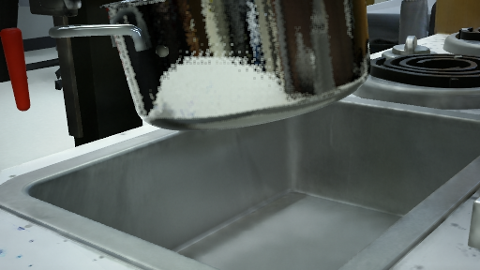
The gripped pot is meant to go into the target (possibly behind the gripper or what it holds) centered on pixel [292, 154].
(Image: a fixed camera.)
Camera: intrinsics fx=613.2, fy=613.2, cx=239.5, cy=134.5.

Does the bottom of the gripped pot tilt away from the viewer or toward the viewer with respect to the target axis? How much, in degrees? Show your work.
If it were straight, the gripped pot would be seen about 76° from end-on
It's seen about 78° from end-on
Its rear end leans 78 - 76 = 2° away from the viewer, so its bottom points toward the viewer
Answer: 2 degrees toward
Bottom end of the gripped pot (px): (255, 102)
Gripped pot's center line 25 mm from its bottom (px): (246, 53)
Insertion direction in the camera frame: [0.03, 0.96, 0.29]
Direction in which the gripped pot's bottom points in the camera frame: [0.18, 0.95, 0.25]
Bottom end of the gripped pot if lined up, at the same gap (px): (291, 101)
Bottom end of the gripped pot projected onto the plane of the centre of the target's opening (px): (256, 154)
